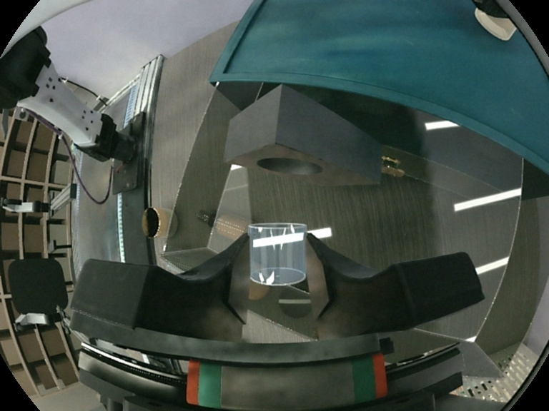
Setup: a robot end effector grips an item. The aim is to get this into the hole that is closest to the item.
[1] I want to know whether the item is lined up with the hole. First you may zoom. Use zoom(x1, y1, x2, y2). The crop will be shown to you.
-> zoom(190, 120, 370, 300)
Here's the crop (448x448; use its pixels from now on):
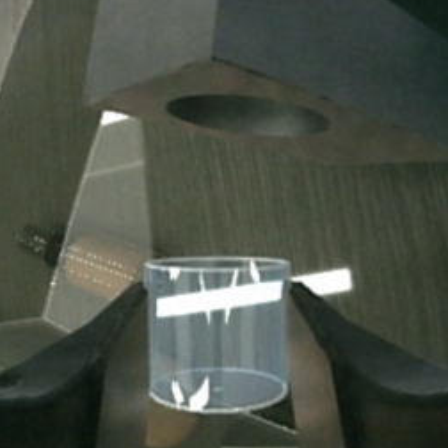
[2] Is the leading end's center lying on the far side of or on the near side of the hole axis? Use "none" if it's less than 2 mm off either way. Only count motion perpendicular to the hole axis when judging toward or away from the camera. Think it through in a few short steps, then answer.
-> Leading end at (217,261), hole at (248,117)
Gap along the axis ≈ 36.8 mm
Pushed straight in, it lands at (232,124)
Its miss has a component of 8.6 px to the far side
Scale that way ≈ 0.82 px/mm
Offset = 8.6 / 0.82 = 10.5 mm
So: far side
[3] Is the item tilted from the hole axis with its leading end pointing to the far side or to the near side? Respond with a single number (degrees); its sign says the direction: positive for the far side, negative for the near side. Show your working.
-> Leading end at (217,261)
30 mm back along its center line: (217,371)
If it were straight, that would be at (204,371)
The difference has a component of 0.8 px to the far side
At about 0.92 px/mm, that's 0.8 / 0.92 = 0.9 mm
Its rear end leans asin(0.9 / 30) = 2° that way, so its leading end points to the near side
So: -2
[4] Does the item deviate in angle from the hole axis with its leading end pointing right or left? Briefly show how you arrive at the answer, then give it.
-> Leading end at (217,261)
30 mm back along its center line: (217,371)
If it were straight, that would be at (204,371)
The difference has a component of 12.9 px right
At about 3.71 px/mm, that's 12.9 / 3.71 = 3.5 mm
Its rear end leans asin(3.5 / 30) = 7° that way, so its leading end points left
So: left
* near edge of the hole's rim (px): (251,96)
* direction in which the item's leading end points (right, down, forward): [0.00, -1.00, 0.01]
